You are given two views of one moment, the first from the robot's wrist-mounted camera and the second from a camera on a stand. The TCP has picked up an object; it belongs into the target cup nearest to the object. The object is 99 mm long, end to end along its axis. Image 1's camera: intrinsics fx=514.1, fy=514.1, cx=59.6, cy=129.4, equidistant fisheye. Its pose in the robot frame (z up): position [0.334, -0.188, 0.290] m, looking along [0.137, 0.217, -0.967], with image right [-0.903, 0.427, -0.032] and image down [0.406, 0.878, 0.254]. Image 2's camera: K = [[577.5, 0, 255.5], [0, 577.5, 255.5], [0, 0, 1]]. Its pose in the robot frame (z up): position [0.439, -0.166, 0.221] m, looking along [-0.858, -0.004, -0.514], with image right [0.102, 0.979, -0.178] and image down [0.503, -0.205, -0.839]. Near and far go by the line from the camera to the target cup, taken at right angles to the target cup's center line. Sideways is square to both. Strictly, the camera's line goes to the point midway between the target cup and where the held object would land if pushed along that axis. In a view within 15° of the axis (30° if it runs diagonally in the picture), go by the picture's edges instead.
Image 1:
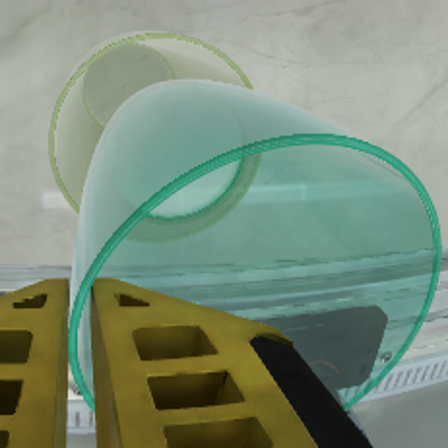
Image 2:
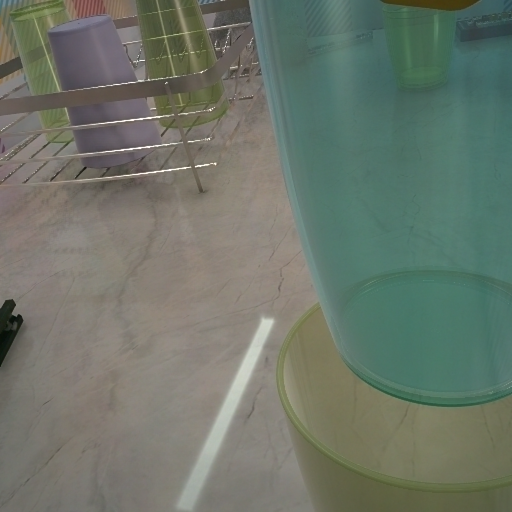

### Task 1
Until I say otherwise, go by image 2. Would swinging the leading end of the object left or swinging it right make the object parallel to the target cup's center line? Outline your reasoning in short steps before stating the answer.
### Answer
Leading end at (434, 335)
50 mm back along its center line: (442, 155)
If it were straight, that would be at (430, 158)
The difference has a component of 12.3 px right
At about 4.84 px/mm, that's 12.3 / 4.84 = 2.5 mm
Its rear end leans asin(2.5 / 50) = 3° that way, so its leading end points left
Answer: Right

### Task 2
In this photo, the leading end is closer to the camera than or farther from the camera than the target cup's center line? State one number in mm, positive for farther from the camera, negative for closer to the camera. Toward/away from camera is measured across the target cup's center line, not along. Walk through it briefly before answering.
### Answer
Image 2: leading end at (434, 335), target cup at (427, 355)
Image 1: leading end at (174, 151), target cup at (160, 145)
Let g be the gap along the axis, d the offset away from image 2's camera, and s the offset to the right in image 2
s ≈ 2.0 mm
In image 2 it looks 5.1 mm out along the axis: 0.74 g + 0.67 d - 0.01 s = 5.1
In image 1 it looks 3.3 mm across the axis (right is positive): 0.91 d - 0.41 s = 3.3
Solving: g = 2.8 mm, d = 4.5 mm
Answer: +4.5

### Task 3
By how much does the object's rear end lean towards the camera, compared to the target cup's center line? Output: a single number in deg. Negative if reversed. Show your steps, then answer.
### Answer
Leading end at (434, 335)
50 mm back along its center line: (442, 155)
If it were straight, that would be at (430, 158)
The difference has a component of 1.9 px farther from the camera
At about 1.87 px/mm, that's 1.9 / 1.87 = 1.0 mm
Its rear end leans asin(1.0 / 50) = 1° that way, so its leading end points closer to the camera
Answer: -1

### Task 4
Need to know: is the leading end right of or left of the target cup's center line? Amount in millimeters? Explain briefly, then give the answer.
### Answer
Leading end at (434, 335), target cup at (427, 355)
Gap along the axis ≈ 2.9 mm
Pushed straight in, it lands at (435, 343)
Its miss has a component of 8.0 px right
Scale that way ≈ 4.0 px/mm
Offset = 8.0 / 4.0 = 2.0 mm
Answer: Right, 2.0 mm
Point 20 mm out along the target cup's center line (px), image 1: (169, 162)
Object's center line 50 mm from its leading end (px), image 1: (211, 215)
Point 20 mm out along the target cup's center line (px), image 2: (425, 293)
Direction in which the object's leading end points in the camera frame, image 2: [0.12, 0.85, 0.51]
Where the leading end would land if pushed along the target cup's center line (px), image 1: (172, 149)

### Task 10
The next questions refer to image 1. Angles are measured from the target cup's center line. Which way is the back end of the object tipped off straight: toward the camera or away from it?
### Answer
The back end is tipped away from the camera.

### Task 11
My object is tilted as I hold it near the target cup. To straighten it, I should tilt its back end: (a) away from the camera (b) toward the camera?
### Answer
b
